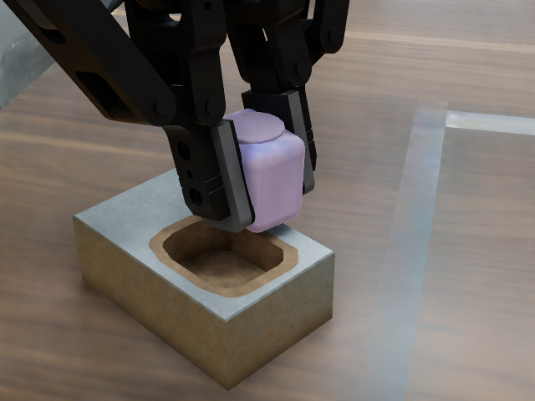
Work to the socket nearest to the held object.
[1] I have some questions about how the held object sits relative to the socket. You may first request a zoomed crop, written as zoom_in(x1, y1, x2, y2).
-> zoom_in(50, 50, 380, 380)
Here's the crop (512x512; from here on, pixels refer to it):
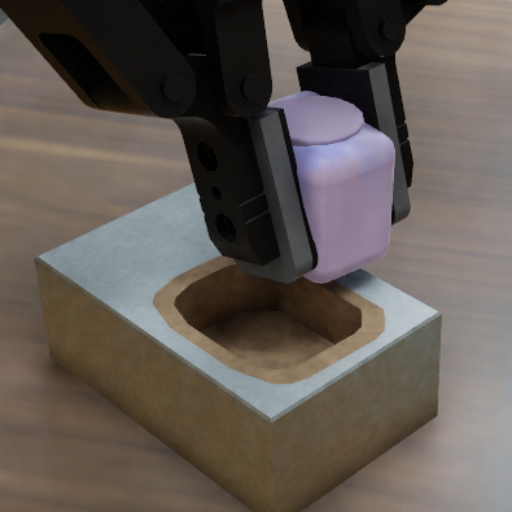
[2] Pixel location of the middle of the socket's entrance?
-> (265, 310)
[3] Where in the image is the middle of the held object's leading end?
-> (312, 246)
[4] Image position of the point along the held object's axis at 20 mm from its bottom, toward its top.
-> (312, 171)
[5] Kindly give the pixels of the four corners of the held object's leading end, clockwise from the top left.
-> (238, 232), (306, 203), (388, 260), (319, 293)
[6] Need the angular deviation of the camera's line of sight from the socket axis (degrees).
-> 54°
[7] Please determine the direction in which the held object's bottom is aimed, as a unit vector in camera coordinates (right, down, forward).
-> [-0.01, 0.83, 0.56]
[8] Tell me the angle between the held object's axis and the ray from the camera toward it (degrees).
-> 55°
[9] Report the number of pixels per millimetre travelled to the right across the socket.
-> 4.6
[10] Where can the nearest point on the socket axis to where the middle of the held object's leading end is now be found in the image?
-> (264, 291)
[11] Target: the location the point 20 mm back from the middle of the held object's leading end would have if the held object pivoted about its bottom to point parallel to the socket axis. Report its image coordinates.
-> (311, 170)
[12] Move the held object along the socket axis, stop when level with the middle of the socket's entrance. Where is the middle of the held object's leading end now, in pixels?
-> (313, 264)
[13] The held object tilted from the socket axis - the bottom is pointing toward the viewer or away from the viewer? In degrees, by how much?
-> away, 1°
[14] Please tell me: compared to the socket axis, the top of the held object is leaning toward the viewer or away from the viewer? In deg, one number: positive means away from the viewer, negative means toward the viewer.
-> -1
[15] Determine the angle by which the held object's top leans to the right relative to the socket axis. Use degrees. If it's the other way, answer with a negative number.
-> 1
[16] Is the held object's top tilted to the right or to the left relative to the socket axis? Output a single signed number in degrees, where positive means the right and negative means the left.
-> 1
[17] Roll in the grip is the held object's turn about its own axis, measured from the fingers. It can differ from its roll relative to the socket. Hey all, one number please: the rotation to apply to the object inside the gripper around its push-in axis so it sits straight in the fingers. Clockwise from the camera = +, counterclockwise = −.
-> -6°
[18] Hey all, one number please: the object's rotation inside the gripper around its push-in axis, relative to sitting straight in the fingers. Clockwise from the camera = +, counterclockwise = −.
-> 6°
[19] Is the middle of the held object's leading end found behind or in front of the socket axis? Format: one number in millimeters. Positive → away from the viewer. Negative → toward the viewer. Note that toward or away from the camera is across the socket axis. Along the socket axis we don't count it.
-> 17
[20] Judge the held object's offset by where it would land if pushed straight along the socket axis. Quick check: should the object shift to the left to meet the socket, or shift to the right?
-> It should shift to the left.
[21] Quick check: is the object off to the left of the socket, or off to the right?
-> It's off to the right.
